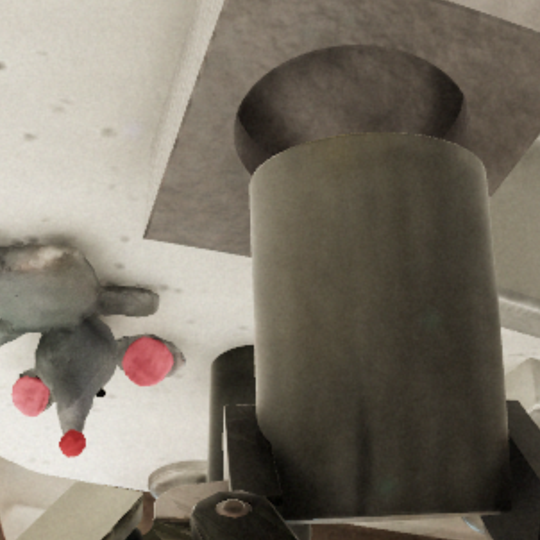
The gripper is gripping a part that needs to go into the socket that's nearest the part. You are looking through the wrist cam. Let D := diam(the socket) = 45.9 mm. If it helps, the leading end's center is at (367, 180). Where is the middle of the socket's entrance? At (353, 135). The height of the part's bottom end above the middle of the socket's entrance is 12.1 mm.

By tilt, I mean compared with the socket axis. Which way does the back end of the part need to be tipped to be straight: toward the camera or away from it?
The back end needs to be tipped toward the camera.

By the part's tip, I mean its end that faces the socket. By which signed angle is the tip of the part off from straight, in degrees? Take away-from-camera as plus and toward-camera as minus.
-19.8°

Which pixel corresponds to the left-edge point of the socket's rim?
(235, 147)

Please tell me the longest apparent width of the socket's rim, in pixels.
238 px

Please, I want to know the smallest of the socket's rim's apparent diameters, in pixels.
165 px

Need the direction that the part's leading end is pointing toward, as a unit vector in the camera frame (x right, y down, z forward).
[-0.04, -0.99, 0.10]

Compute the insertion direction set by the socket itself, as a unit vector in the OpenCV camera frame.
[-0.01, -0.90, 0.43]

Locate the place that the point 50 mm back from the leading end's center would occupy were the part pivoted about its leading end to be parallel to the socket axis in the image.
(388, 422)

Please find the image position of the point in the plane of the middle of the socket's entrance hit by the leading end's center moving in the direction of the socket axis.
(363, 134)
